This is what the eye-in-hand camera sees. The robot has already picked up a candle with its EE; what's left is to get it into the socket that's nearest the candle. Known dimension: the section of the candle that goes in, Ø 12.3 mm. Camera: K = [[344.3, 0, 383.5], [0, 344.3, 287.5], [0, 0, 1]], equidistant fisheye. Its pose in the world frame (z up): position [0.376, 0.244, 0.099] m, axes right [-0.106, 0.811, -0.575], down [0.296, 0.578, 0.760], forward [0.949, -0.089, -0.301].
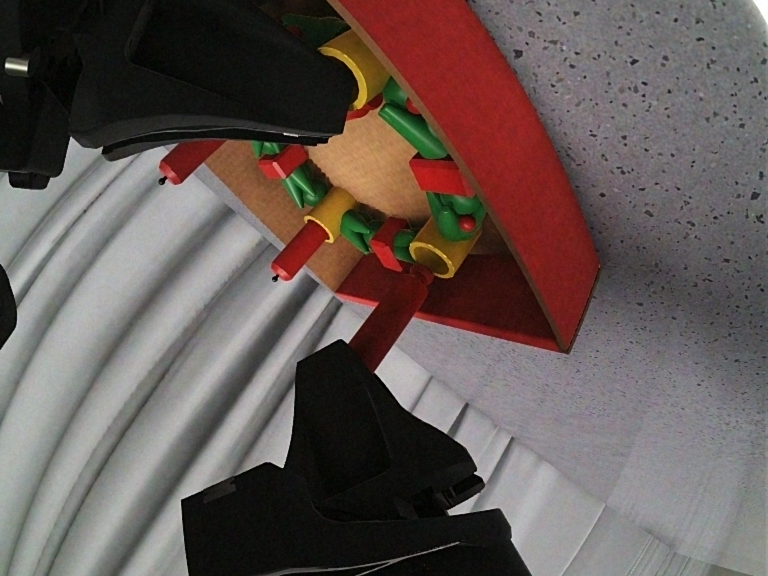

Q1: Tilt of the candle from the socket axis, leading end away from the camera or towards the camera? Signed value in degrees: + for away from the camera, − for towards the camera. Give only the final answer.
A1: 8

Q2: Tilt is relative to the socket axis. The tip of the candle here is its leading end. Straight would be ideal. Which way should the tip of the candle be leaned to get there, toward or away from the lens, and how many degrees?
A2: Toward the lens, 8°

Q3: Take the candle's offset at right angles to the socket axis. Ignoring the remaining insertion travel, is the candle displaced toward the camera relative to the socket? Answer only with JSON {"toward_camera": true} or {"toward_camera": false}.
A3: {"toward_camera": false}

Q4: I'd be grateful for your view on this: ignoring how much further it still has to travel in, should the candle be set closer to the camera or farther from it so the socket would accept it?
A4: closer

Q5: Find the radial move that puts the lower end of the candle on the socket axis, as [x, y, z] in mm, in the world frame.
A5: [-11.7, 0.2, 0.0]

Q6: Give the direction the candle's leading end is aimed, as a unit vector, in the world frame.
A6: [0.14, 0.00, -0.99]

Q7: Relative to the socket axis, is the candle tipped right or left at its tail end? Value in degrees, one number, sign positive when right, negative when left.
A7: 0

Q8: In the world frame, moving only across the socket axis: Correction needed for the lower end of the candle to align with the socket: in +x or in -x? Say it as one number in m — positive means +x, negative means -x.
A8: -0.012
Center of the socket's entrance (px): (431, 260)
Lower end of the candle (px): (423, 271)
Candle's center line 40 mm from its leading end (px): (376, 336)
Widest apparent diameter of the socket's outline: 41 px
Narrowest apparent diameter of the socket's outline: 18 px
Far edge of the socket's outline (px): (426, 267)
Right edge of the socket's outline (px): (447, 273)
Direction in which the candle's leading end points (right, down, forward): [0.55, -0.71, 0.43]
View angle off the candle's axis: 58°
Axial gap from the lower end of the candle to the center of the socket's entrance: 0.001 m
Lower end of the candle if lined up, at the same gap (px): (429, 262)
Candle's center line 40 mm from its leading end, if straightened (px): (374, 338)
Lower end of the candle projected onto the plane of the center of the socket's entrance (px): (424, 269)
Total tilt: 8°
